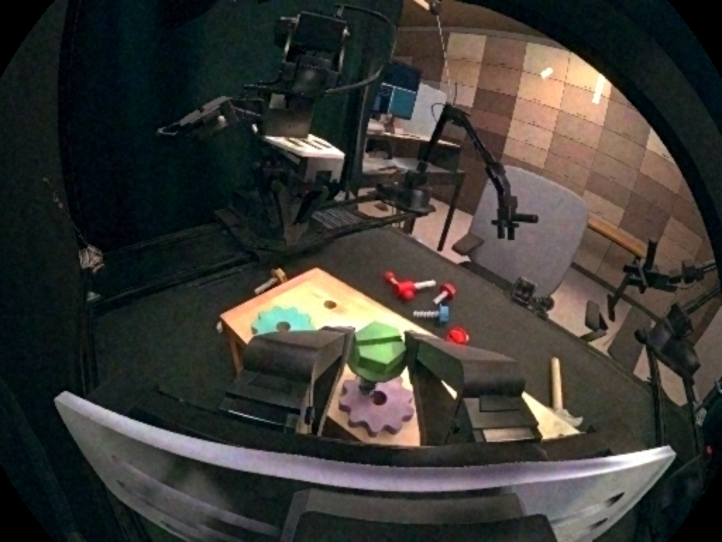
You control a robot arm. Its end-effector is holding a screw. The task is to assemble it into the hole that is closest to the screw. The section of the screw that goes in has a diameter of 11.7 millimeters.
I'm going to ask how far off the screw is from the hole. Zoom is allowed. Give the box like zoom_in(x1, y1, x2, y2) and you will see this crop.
zoom_in(290, 280, 440, 430)
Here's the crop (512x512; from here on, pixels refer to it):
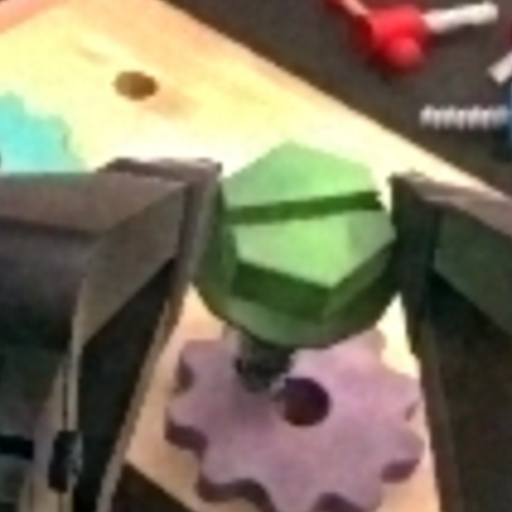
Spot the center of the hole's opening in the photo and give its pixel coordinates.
[301, 401]
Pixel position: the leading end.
[259, 370]
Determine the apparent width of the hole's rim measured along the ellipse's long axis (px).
60
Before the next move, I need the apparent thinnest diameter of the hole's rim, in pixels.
48
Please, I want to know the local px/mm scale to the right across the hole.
5.1
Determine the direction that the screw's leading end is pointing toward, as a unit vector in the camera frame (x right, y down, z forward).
[-0.10, 0.75, 0.66]
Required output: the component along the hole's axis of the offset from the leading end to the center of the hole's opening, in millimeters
3.6
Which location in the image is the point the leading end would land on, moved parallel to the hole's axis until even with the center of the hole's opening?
[255, 380]
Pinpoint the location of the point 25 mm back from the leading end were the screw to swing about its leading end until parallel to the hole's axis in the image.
[282, 294]
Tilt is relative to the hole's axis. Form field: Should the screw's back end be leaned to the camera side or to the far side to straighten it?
The back end should be leaned 10° to the far side.
